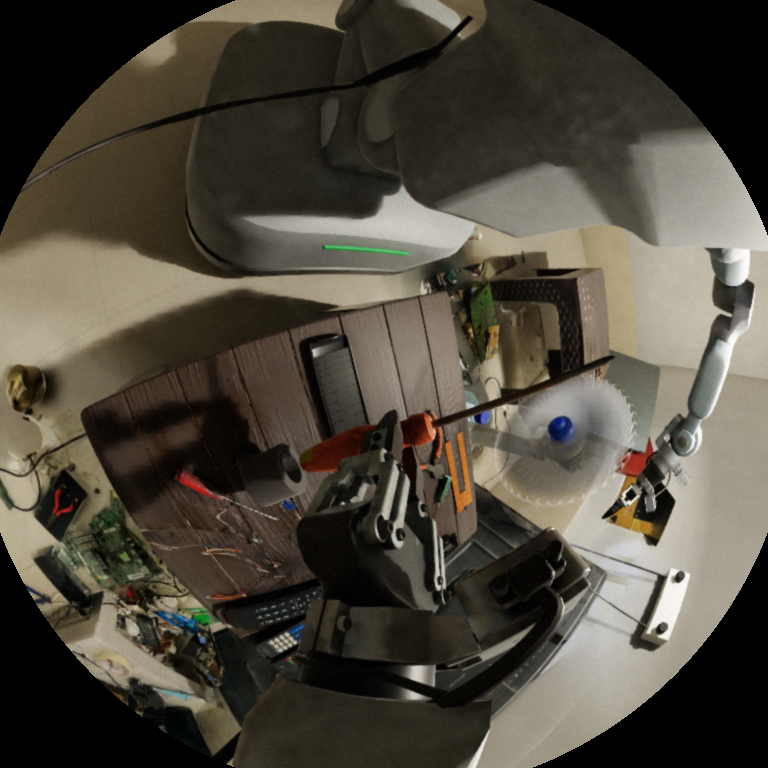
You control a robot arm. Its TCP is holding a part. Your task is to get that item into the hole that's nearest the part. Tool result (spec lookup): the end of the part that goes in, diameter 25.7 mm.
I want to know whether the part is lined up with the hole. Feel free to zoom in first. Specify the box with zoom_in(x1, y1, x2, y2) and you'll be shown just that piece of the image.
zoom_in(250, 400, 380, 530)
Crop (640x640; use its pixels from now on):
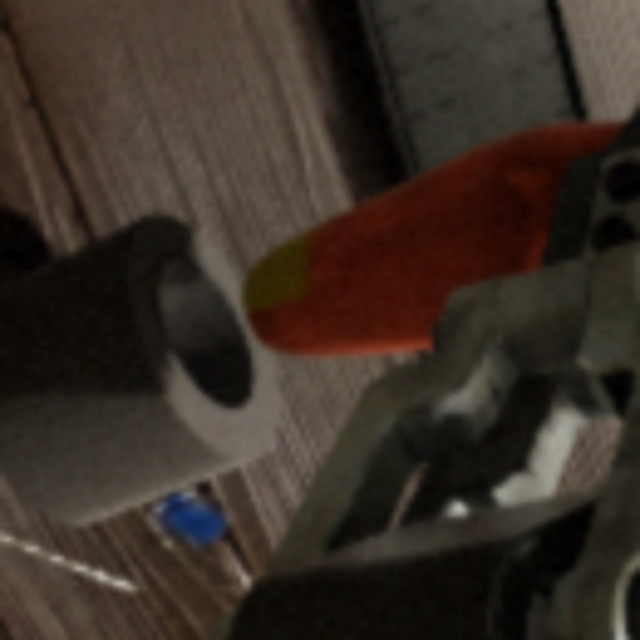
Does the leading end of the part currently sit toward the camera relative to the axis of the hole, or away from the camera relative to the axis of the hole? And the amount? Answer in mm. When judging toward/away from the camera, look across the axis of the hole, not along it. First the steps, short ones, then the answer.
Leading end at (261, 309), hole at (208, 334)
Gap along the axis ≈ 12.1 mm
Pushed straight in, it lands at (203, 335)
Its miss has a component of 4.4 px toward the camera
Scale that way ≈ 2.63 px/mm
Offset = 4.4 / 2.63 = 1.7 mm
=> 1.7 mm toward
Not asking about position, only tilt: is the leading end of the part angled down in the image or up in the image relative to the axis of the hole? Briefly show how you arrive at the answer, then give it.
Leading end at (261, 309)
50 mm back along its center line: (520, 237)
If it were straight, that would be at (525, 189)
The difference has a component of 40.6 px down in the image
At about 6.48 px/mm, that's 40.6 / 6.48 = 6.3 mm
Its tail end leans asin(6.3 / 50) = 7° that way, so its leading end points up in the image
=> Up
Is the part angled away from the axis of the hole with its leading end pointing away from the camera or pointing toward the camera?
Away
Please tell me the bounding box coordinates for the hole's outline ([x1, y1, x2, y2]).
[159, 260, 253, 409]
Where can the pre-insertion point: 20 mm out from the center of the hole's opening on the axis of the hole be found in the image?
(304, 291)
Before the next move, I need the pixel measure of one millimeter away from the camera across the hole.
2.6
